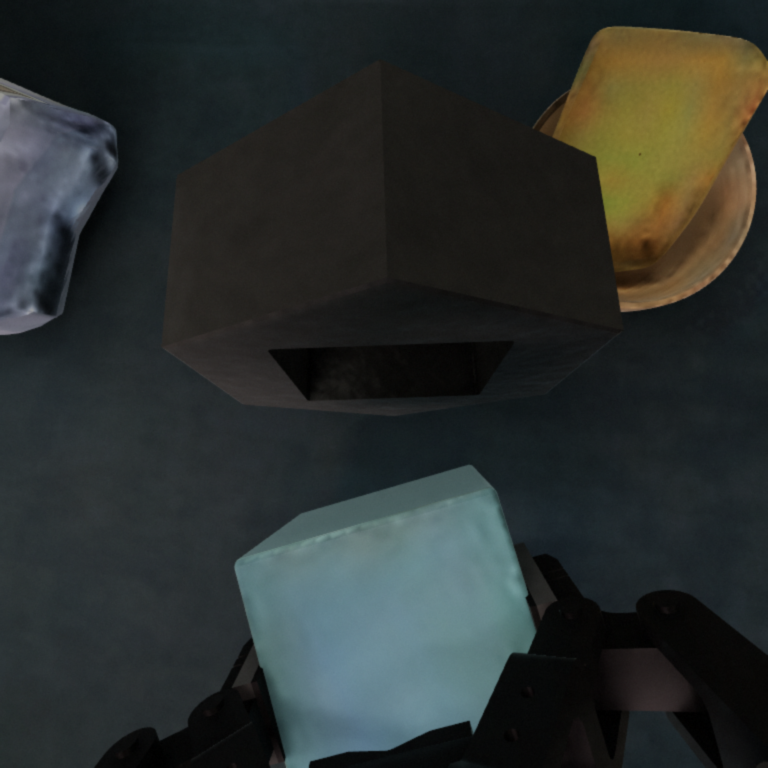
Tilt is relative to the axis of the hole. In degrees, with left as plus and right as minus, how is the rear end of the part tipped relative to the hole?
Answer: -15°

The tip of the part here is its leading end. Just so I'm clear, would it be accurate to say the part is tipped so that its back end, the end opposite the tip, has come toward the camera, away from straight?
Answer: No

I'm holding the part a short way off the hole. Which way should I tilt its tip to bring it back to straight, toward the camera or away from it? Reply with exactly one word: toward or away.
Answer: away

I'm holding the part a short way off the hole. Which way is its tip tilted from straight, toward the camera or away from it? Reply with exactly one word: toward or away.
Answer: toward

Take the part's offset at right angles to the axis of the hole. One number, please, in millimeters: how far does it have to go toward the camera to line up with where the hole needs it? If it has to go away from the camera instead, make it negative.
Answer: -5 mm

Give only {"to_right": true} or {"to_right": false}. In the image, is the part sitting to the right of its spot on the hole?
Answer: {"to_right": false}

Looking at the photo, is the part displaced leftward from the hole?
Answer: Yes
